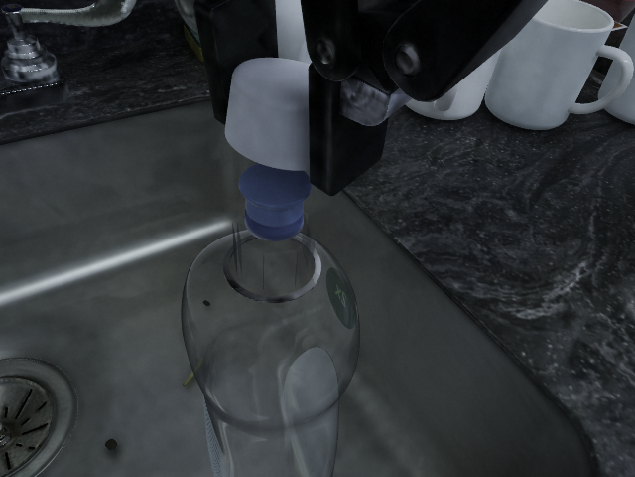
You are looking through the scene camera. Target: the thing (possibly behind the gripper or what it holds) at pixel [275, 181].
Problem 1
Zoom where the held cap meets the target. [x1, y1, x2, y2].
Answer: [160, 30, 380, 250]
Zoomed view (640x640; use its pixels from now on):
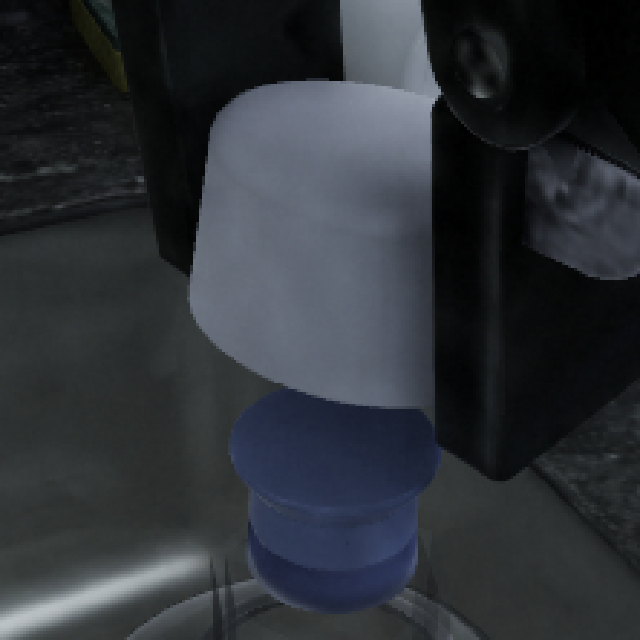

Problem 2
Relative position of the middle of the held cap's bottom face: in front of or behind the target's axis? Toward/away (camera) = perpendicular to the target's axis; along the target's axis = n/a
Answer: Behind

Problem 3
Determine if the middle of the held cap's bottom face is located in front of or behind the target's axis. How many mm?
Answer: Behind, 8 mm

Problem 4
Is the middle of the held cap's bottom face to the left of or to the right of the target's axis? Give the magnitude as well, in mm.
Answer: Right, 1 mm

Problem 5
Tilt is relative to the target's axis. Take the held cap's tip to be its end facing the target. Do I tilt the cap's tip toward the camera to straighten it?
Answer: No.

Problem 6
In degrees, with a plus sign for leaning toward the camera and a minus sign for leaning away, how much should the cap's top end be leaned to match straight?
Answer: +4.4°

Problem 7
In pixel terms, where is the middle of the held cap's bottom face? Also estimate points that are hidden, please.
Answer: x=355, y=319

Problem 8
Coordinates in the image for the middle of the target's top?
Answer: x=336, y=440

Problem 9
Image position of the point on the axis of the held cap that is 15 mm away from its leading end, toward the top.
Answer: x=382, y=174

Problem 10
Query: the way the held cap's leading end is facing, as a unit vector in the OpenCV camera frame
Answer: [-0.21, 0.76, 0.61]

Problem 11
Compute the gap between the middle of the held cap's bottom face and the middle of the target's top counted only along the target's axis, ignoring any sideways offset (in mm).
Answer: 9 mm

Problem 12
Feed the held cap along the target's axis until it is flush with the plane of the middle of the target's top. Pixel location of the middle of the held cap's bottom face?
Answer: x=351, y=393

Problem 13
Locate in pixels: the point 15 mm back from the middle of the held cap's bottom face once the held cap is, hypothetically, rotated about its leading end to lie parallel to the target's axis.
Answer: x=361, y=177
